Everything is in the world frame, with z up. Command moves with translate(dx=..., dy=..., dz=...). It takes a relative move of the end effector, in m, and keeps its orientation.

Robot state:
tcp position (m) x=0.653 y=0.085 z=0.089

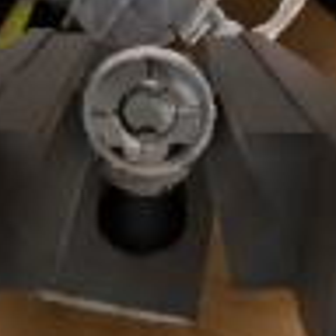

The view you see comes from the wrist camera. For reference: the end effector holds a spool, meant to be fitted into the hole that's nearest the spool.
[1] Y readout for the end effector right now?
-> 0.085 m
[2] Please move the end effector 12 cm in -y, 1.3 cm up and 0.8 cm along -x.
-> translate(dx=-0.008, dy=-0.120, dz=0.013)
